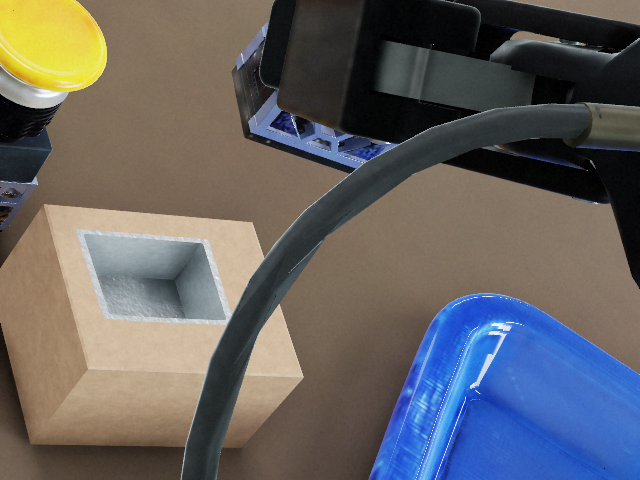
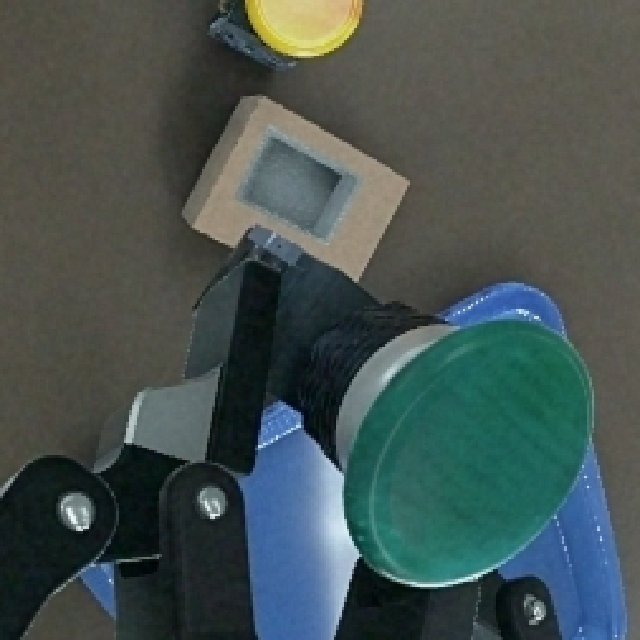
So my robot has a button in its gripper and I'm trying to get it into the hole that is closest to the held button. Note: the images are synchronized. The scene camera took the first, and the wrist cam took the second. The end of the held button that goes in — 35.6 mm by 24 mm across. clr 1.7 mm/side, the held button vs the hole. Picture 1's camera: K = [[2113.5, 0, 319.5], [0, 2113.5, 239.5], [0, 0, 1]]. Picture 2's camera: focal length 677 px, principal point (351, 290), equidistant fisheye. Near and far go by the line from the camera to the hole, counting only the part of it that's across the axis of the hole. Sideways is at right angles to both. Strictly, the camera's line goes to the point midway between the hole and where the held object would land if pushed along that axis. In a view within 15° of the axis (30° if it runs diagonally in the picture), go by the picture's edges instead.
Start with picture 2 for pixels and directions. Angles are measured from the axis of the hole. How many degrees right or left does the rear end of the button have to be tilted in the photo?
5.1° left.
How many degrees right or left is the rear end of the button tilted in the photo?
5.1° right.
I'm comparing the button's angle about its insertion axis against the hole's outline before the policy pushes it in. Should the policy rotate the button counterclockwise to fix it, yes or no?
Yes.
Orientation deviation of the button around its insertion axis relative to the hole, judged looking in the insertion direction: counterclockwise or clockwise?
clockwise
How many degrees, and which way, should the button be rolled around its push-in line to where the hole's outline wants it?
11.4° counterclockwise.
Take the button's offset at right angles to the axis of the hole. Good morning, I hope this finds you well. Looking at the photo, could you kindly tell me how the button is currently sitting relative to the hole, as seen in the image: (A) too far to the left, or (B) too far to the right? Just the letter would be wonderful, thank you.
A
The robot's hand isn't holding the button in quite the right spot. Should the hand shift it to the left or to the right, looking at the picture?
It should shift it to the right.
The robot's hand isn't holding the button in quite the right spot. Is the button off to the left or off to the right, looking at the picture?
It's off to the left.
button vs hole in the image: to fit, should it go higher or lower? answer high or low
high
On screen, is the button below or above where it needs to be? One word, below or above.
below
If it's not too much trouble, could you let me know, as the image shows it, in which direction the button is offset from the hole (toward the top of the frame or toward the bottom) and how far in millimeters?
Toward the bottom of the frame, 15.4 mm
